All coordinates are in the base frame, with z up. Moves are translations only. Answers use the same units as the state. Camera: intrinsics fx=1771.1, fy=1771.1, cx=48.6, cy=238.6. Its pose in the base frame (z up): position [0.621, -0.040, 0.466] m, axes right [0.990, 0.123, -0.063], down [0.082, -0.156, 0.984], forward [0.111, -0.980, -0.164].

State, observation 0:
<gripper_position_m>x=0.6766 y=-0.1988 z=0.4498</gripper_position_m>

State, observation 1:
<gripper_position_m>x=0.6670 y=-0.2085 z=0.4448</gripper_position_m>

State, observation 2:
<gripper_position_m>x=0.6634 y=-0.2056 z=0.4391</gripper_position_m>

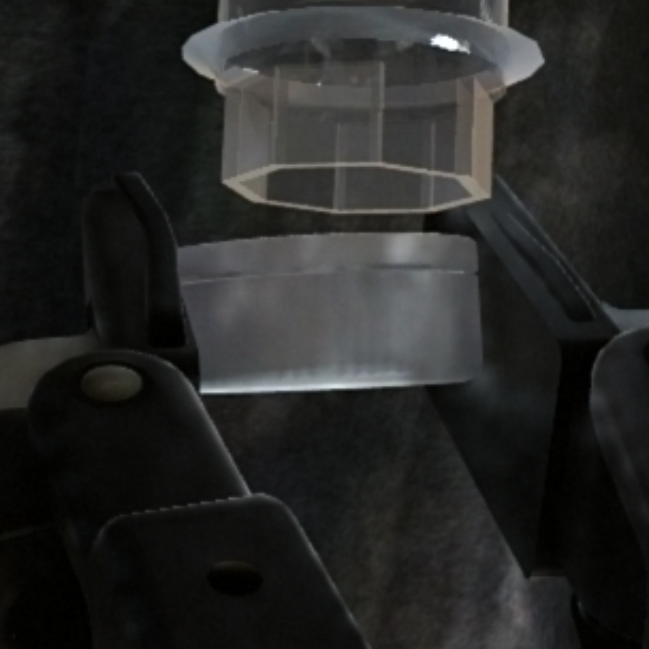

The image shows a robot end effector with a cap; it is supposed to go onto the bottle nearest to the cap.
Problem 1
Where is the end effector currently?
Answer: x=0.6634 y=-0.2056 z=0.4391

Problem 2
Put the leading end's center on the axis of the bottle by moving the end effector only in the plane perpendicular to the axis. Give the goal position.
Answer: x=0.6662 y=-0.2016 z=0.4391

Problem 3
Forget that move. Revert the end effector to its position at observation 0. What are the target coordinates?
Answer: x=0.6766 y=-0.1988 z=0.4498
